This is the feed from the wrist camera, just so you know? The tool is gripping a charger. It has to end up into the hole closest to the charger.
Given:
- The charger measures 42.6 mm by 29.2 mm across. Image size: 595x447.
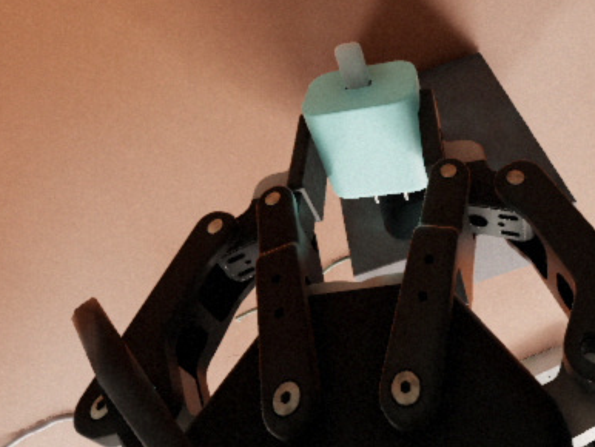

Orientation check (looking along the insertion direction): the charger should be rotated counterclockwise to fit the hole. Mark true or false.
True
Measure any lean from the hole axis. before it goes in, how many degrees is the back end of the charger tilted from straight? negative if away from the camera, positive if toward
-12°
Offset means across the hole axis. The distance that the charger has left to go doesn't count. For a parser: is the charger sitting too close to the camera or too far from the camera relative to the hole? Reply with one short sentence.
It is too close to the camera.
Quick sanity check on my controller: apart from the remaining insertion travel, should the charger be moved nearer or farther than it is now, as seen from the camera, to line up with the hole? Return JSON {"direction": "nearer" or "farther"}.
{"direction": "farther"}
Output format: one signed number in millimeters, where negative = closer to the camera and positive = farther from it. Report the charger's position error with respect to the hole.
-5.0
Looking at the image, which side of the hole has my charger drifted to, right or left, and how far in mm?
Left, 15.3 mm
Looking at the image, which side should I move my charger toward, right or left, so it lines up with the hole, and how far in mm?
Right, 15.3 mm
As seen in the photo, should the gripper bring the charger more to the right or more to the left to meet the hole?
It should bring it more to the right.
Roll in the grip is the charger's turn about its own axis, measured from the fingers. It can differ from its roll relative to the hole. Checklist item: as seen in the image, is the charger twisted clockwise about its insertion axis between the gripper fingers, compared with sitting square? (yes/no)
Yes
